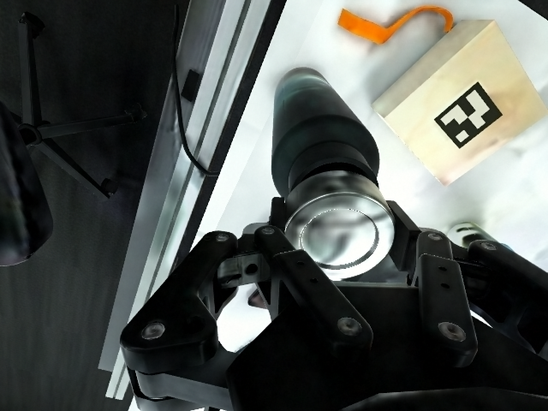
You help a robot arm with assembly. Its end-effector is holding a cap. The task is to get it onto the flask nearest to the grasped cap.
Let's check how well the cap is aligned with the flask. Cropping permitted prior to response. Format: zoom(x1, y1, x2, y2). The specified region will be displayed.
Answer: zoom(240, 120, 400, 280)
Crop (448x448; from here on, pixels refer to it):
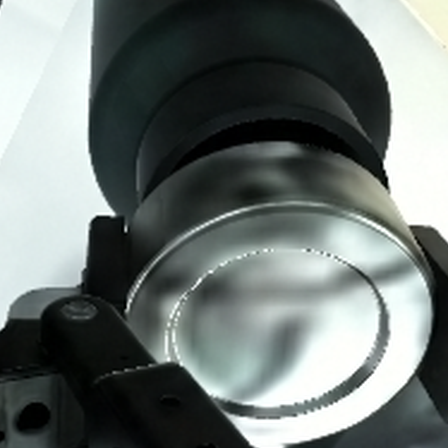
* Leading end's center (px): (259, 268)
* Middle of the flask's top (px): (264, 220)
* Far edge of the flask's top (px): (292, 315)
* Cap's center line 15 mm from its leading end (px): (271, 315)
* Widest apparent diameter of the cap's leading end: 290 px
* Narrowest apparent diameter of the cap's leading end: 231 px
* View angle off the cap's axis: 36°
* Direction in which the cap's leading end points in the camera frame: [0.02, -0.55, 0.83]
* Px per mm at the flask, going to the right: 5.2
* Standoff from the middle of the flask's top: 2.6 mm
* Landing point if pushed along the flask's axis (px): (257, 261)

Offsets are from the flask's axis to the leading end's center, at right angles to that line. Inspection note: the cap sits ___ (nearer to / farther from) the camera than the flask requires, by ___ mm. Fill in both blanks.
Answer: Farther from, 8.9 mm

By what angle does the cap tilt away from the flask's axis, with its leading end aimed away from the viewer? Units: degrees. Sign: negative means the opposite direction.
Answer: -1
